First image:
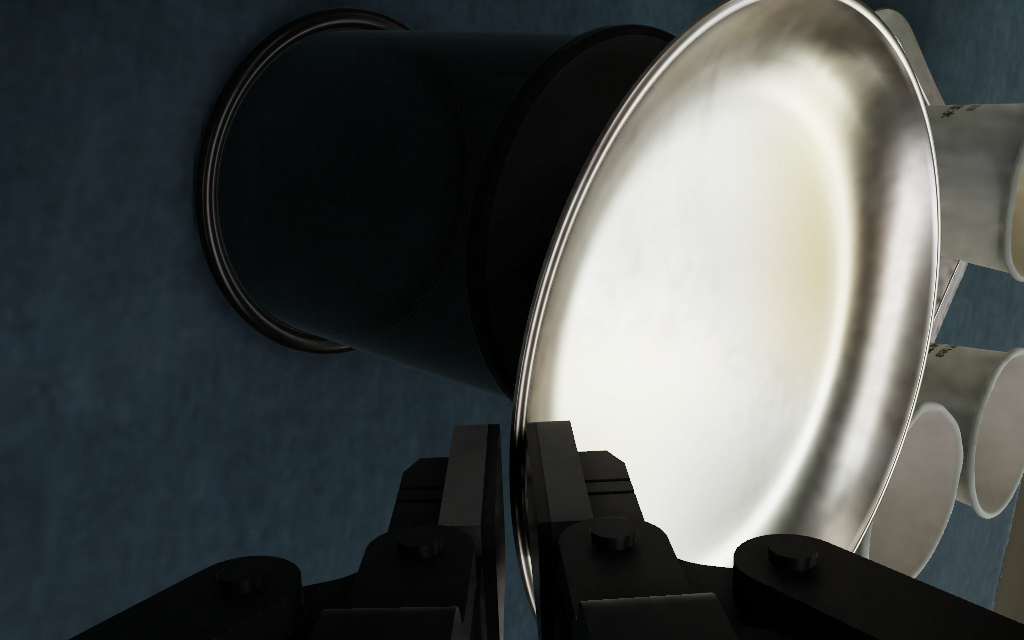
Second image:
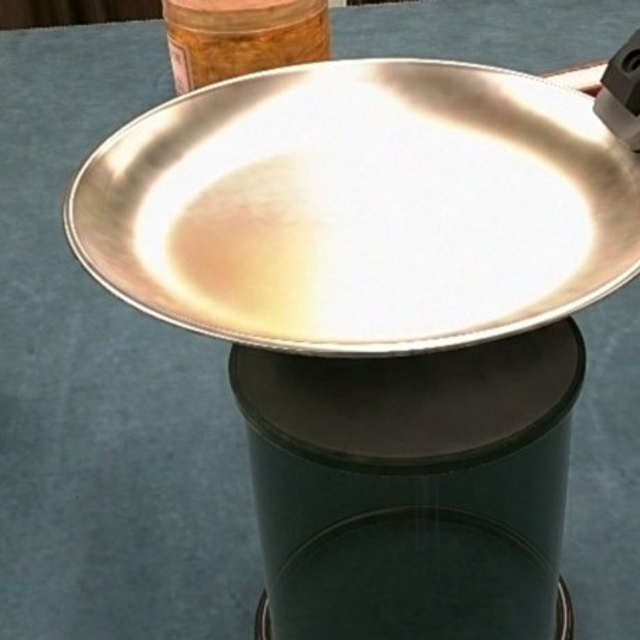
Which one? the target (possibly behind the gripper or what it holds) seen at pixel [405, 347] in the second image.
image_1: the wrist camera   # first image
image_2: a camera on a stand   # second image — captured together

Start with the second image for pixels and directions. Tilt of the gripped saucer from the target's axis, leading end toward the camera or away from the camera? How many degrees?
0°
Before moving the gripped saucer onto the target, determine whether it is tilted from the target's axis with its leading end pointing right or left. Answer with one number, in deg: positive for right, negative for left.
-1
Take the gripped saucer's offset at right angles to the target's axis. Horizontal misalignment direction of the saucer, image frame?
left
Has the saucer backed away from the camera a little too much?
Yes
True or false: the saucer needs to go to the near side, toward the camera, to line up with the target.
True
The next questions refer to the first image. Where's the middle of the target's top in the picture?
[626, 235]
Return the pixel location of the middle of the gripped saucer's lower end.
[716, 348]
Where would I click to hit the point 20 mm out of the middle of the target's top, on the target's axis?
[706, 251]
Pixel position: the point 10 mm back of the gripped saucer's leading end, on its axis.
[759, 360]
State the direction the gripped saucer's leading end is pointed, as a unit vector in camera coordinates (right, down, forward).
[-0.70, -0.21, 0.68]
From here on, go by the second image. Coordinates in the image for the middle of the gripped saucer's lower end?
[372, 226]
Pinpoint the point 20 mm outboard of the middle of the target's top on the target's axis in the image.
[403, 274]
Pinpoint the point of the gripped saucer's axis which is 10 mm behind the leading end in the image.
[370, 188]
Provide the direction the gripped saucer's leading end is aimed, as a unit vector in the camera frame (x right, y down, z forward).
[0.04, 0.79, 0.61]
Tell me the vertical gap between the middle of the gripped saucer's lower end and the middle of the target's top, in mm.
22.5
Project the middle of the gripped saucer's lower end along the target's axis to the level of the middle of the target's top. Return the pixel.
[376, 305]
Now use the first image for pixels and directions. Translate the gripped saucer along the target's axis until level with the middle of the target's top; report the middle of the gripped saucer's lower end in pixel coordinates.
[628, 324]
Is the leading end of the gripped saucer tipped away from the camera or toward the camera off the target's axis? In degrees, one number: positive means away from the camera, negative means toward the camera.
1
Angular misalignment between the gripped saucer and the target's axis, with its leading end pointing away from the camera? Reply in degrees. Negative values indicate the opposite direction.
1
